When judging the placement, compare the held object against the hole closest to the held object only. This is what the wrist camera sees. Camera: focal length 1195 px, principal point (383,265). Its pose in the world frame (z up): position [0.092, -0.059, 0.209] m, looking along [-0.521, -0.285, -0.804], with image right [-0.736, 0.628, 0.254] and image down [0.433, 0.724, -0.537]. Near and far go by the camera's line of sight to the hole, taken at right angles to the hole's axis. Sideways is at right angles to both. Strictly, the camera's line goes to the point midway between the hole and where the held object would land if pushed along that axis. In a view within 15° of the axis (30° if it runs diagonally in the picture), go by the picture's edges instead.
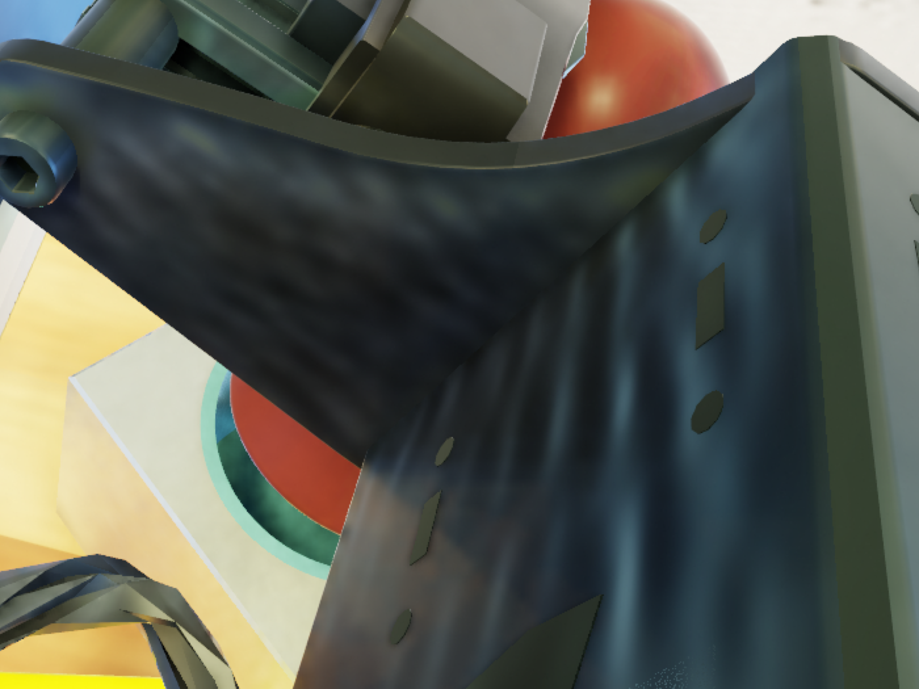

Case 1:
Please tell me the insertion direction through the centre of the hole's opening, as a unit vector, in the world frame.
[0.00, 0.00, -1.00]
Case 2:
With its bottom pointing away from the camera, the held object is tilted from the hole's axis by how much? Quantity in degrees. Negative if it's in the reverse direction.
-20
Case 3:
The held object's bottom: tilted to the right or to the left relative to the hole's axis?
Left
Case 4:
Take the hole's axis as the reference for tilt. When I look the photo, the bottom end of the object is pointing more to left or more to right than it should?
left
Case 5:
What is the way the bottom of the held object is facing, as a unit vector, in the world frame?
[0.35, 0.03, -0.93]
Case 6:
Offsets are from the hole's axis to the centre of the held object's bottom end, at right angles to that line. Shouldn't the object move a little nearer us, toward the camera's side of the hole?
No
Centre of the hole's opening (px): (359,430)
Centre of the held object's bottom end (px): (356,430)
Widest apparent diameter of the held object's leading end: 281 px
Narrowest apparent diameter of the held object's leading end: 187 px
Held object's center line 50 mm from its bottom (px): (559,170)
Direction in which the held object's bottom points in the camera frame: [-0.48, 0.67, 0.56]
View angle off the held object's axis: 49°
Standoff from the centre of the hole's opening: 10.0 mm
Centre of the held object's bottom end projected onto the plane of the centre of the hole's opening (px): (339,459)
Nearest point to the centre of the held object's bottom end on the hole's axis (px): (376,399)
